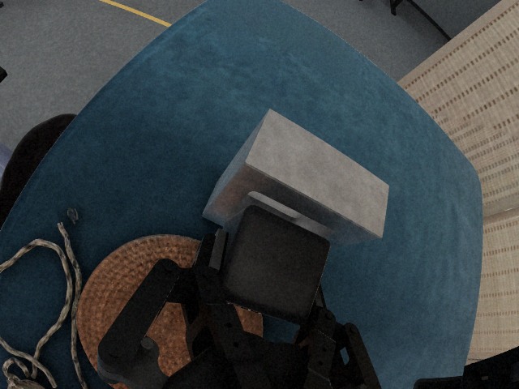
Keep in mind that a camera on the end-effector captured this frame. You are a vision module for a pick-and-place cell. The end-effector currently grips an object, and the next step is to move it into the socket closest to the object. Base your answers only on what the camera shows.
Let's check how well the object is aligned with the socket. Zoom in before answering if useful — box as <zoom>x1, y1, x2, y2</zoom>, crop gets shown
<zoom>190, 170, 370, 350</zoom>
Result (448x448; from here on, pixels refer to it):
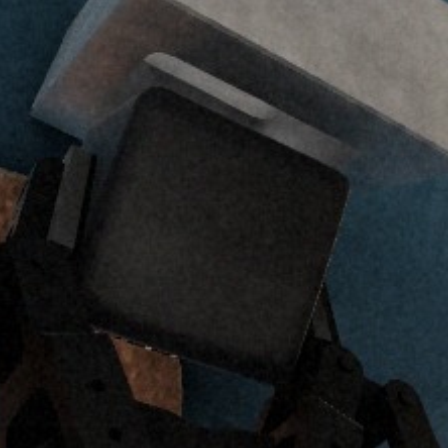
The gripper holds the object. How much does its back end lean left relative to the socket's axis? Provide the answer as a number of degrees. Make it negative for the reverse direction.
-1
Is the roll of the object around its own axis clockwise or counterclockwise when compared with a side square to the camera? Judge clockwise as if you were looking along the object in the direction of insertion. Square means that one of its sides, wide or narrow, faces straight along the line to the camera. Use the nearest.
clockwise
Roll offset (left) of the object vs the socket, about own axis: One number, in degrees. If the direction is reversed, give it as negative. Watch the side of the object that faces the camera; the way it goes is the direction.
0
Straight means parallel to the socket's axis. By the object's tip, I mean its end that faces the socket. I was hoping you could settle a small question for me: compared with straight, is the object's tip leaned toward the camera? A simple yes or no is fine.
Yes
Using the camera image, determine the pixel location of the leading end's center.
(207, 143)
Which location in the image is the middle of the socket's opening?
(209, 132)
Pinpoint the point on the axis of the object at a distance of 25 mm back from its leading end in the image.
(178, 229)
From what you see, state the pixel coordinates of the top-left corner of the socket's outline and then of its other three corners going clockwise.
(82, 112), (158, 46), (368, 155), (241, 187)
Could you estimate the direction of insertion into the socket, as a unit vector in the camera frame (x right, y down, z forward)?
[0.33, -0.85, 0.41]
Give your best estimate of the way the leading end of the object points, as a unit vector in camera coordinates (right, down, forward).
[0.32, -0.88, 0.36]
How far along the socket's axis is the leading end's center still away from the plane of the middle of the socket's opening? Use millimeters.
3 mm
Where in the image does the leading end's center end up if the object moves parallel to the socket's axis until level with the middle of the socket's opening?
(210, 133)
